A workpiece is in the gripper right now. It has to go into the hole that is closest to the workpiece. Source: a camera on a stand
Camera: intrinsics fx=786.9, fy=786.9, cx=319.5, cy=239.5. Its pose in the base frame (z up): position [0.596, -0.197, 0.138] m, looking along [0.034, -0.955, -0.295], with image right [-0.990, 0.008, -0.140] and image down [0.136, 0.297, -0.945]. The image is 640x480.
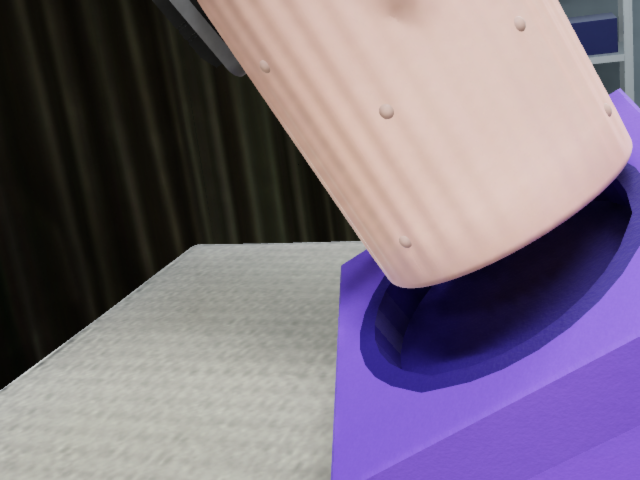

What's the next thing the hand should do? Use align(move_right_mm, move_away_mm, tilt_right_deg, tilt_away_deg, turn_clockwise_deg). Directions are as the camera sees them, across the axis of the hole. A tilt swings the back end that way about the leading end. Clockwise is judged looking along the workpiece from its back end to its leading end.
align(-11.3, -3.6, -5, -12, 0)
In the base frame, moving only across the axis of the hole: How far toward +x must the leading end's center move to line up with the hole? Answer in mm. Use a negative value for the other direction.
+9.6
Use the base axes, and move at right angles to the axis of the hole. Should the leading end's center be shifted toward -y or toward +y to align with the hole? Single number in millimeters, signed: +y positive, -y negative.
+3.5
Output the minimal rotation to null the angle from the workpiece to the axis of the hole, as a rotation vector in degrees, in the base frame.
[-11, 5, 5]
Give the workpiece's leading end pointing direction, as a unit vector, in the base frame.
[-0.42, 0.10, -0.90]
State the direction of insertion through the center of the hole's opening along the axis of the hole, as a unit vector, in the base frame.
[-0.49, -0.11, -0.86]
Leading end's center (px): [506, 213]
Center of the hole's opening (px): [491, 263]
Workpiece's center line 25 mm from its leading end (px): [459, 136]
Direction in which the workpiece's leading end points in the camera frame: [0.54, 0.82, 0.16]
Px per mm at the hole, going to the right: 3.6
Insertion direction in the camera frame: [0.61, 0.72, 0.35]
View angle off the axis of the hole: 61°
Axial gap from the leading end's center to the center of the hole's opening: 8.3 mm
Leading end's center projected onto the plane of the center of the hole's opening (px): [521, 234]
